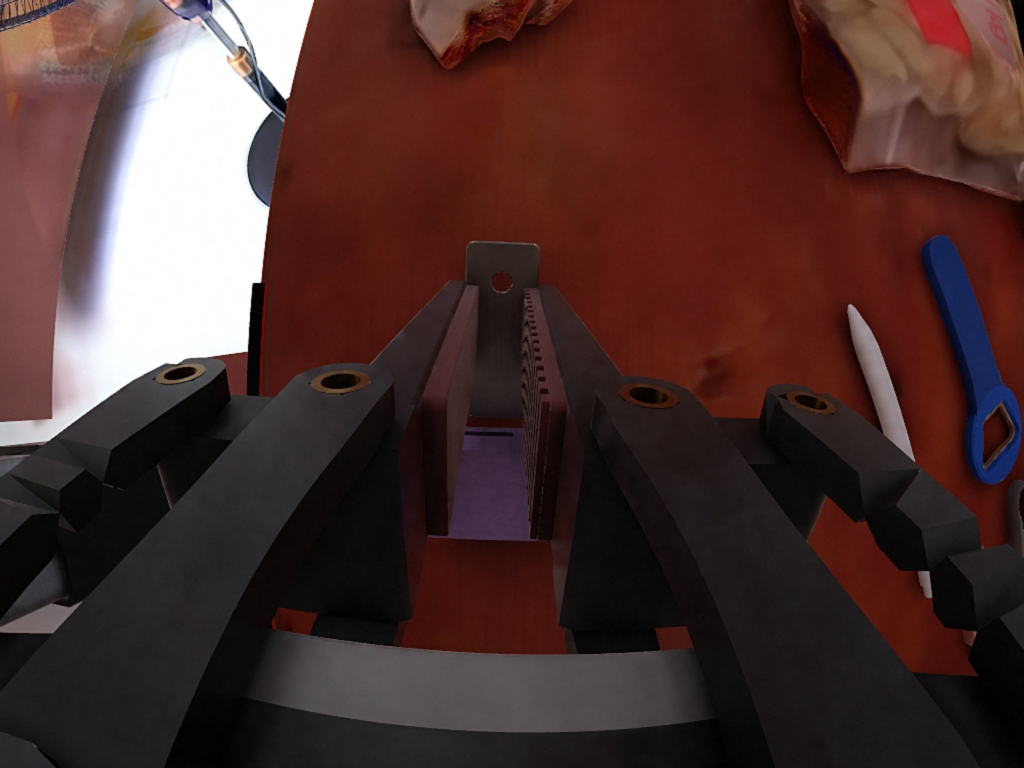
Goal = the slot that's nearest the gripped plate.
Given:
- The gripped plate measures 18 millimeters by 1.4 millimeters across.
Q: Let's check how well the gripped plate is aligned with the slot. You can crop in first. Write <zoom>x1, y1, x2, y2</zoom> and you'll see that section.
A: <zoom>330, 190, 630, 490</zoom>
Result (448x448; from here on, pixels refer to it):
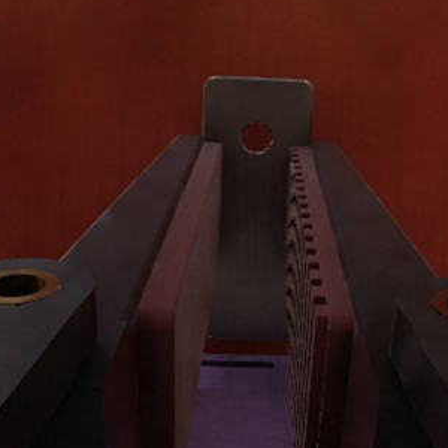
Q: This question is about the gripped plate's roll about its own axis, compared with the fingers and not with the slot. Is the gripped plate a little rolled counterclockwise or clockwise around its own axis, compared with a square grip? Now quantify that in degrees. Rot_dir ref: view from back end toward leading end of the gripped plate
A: Clockwise, 1°
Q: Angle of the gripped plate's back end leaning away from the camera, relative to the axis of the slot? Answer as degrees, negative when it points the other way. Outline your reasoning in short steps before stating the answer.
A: Leading end at (248,339)
30 mm back along its center line: (254,183)
If it were straight, that would be at (252,178)
The difference has a component of 3.5 px towards the camera
At about 1.09 px/mm, that's 3.5 / 1.09 = 3.2 mm
Its back end leans asin(3.2 / 30) = 6° that way, so its leading end points away from the camera
Final answer: -6
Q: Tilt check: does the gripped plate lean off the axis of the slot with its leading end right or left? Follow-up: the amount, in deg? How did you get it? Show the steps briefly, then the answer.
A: Leading end at (248,339)
30 mm back along its center line: (254,183)
If it were straight, that would be at (252,178)
The difference has a component of 2.3 px right
At about 5.86 px/mm, that's 2.3 / 5.86 = 0.4 mm
Its back end leans asin(0.4 / 30) = 1° that way, so its leading end points left
Final answer: Left, 1°
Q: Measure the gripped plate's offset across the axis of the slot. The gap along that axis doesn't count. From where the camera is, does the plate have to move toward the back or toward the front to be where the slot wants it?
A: front
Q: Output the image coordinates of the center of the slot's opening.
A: (221,363)
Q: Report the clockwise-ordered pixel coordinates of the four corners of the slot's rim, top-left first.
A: (169,359), (273,362), (273,368), (167,365)
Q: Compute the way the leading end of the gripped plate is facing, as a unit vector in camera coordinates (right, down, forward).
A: [-0.05, 0.91, 0.42]
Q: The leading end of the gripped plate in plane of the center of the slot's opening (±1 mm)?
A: No
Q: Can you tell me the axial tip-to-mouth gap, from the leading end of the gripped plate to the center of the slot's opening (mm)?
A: 3.8 mm
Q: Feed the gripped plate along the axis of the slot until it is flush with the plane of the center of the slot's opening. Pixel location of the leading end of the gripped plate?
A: (248,358)
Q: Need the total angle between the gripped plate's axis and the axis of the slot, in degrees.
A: 6°
